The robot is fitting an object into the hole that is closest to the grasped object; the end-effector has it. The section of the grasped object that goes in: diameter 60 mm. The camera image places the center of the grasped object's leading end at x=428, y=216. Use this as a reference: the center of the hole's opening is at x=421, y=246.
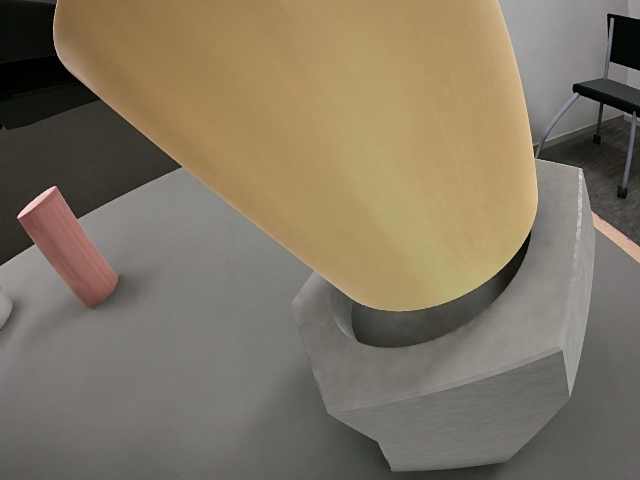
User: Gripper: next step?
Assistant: Tilt the object's rear end 2° left and 5° to the far side, pivoting on its leading end. Move the object 6.1 mm left and 5.1 mm to the far side. Then slide it straight in.
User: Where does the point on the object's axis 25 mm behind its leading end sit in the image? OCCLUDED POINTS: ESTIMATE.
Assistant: x=381, y=137
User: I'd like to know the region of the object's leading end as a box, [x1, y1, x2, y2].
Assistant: [335, 149, 538, 314]
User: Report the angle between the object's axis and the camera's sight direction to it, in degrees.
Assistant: 53
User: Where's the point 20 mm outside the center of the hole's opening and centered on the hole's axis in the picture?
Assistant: x=384, y=194
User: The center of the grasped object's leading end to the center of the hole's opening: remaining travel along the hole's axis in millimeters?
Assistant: 10.2 mm
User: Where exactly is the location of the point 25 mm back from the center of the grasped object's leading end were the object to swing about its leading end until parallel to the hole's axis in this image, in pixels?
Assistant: x=374, y=137
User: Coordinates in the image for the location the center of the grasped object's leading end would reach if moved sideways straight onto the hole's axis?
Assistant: x=403, y=221
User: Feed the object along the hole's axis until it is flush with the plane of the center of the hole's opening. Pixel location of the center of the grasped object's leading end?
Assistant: x=444, y=243
